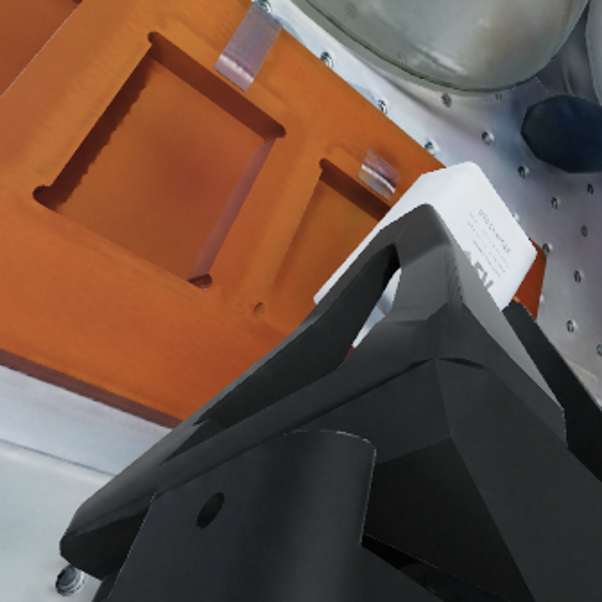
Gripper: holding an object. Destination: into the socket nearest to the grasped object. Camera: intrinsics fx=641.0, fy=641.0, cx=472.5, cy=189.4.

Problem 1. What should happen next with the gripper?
Swing the object's rear end 4° up in the image and 5° away from the camera, pivoting on its leading end. Twist it 18° counterclockwise, as seen from its rear end. Shift the object 6.4 mm up in the image and 6.7 mm toward the camera. Then guide it straight in.
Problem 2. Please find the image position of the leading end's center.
[406, 277]
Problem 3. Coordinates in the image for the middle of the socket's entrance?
[346, 265]
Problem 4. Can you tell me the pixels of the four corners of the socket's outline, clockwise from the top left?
[322, 154], [419, 227], [371, 380], [250, 316]
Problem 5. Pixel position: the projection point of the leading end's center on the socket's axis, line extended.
[382, 257]
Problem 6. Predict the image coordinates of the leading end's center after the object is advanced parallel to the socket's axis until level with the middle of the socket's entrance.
[370, 285]
